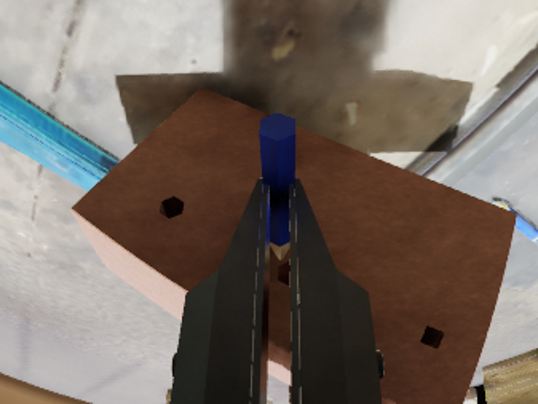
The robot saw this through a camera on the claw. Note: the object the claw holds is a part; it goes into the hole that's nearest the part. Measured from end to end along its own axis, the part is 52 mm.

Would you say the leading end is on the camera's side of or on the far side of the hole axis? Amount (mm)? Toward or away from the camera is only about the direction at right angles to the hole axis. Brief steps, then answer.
Leading end at (280, 258), hole at (291, 273)
Gap along the axis ≈ 5.8 mm
Pushed straight in, it lands at (280, 267)
Its miss has a component of 5.0 px away from the camera
Scale that way ≈ 2.98 px/mm
Offset = 5.0 / 2.98 = 1.7 mm
Answer: Far side, 1.7 mm
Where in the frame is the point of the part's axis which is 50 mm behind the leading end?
(277, 133)
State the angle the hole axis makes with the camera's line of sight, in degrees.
26°
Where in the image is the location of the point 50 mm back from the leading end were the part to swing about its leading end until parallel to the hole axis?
(284, 136)
